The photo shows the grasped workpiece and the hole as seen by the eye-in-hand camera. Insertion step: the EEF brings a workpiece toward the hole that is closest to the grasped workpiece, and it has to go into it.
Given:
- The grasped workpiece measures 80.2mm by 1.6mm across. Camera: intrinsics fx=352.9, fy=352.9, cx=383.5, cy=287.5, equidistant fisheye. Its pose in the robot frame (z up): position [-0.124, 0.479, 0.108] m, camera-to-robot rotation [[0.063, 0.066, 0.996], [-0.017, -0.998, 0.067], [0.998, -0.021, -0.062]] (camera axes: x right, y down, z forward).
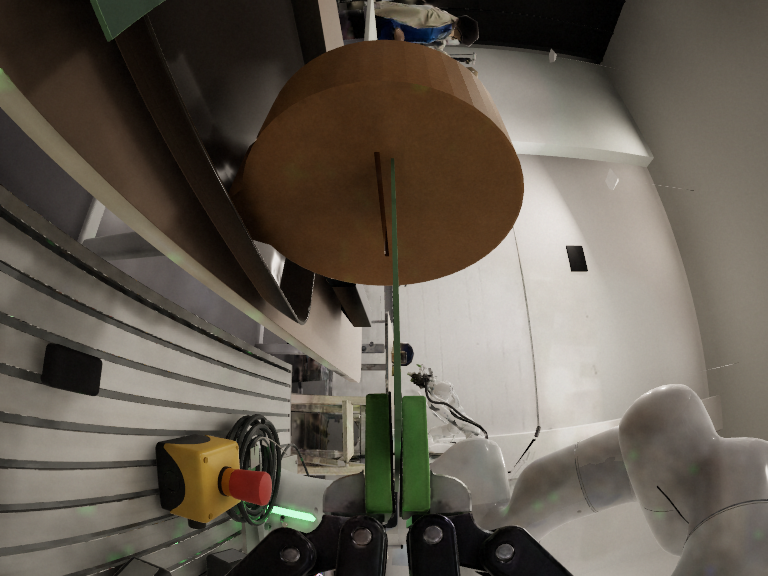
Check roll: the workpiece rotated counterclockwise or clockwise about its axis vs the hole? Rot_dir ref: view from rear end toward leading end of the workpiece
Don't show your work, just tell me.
clockwise
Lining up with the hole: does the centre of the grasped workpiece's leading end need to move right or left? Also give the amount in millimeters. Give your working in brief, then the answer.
Leading end at (393, 227), hole at (382, 212)
Gap along the axis ≈ 11.4 mm
Pushed straight in, it lands at (393, 212)
Its miss has a component of 10.8 px right
Scale that way ≈ 1.85 px/mm
Offset = 10.8 / 1.85 = 5.8 mm
=> 5.8 mm left
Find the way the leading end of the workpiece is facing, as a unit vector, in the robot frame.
[0.65, 0.76, -0.02]
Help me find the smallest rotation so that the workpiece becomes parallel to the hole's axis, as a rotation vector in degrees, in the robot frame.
[1, -1, 13]
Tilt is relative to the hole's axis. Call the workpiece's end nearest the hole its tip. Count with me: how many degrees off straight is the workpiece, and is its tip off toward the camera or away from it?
13 degrees, away from the camera.
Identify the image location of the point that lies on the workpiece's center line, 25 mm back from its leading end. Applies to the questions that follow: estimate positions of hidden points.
(394, 259)
